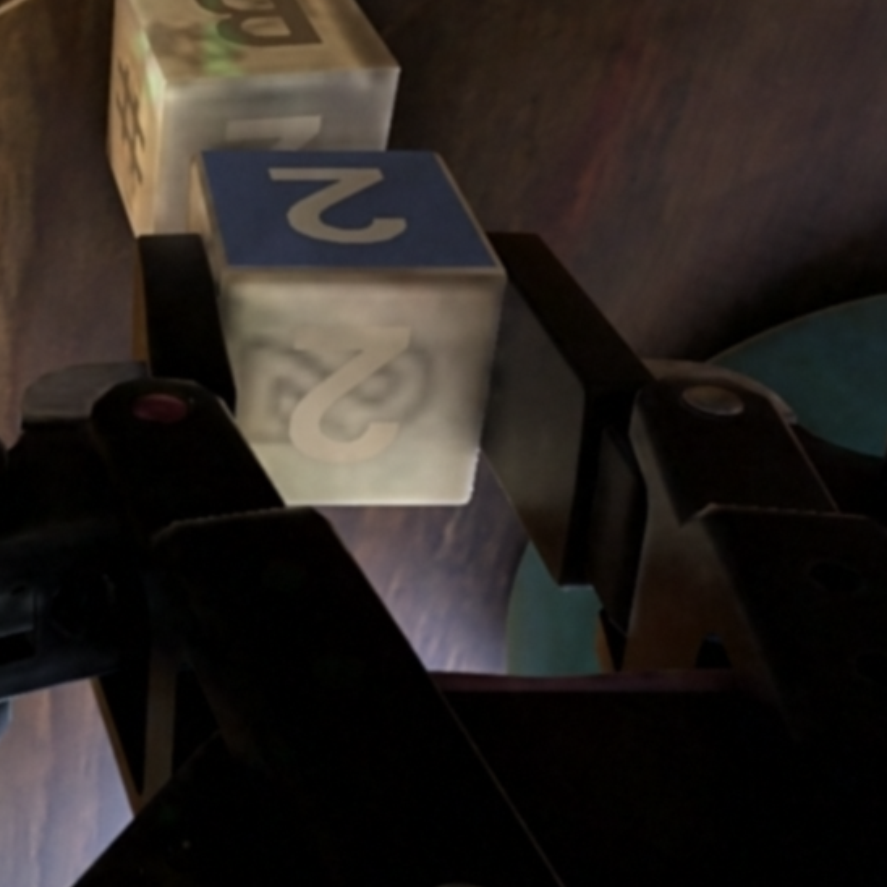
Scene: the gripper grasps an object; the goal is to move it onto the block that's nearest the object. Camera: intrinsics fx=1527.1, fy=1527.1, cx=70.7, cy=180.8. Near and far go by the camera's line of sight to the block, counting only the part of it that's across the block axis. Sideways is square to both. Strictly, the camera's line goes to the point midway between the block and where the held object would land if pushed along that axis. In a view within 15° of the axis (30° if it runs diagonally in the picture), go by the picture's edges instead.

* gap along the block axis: 9 mm
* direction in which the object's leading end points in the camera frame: [-0.03, -0.44, 0.90]
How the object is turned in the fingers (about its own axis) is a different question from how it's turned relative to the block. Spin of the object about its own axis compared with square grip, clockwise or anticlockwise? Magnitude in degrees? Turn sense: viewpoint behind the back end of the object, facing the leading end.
0°
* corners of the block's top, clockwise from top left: x=162, y=79, x=404, y=65, x=369, y=263, x=147, y=280
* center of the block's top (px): x=271, y=176
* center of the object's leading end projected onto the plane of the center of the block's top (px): x=284, y=216
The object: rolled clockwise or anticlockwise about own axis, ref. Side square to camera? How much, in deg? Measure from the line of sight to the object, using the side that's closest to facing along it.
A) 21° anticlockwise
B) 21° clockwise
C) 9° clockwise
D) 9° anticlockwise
B
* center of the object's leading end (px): x=304, y=257
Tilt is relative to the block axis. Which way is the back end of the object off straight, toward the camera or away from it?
Toward the camera, by 11°.
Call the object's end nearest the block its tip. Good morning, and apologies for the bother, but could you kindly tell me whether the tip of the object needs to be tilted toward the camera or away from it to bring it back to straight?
Toward
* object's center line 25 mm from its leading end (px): x=343, y=372
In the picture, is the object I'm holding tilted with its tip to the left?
No
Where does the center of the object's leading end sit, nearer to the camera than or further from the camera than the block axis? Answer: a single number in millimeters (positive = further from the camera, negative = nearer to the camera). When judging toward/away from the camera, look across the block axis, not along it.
7
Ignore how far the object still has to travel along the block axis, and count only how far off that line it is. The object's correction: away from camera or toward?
Toward the camera.
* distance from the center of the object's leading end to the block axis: 7 mm
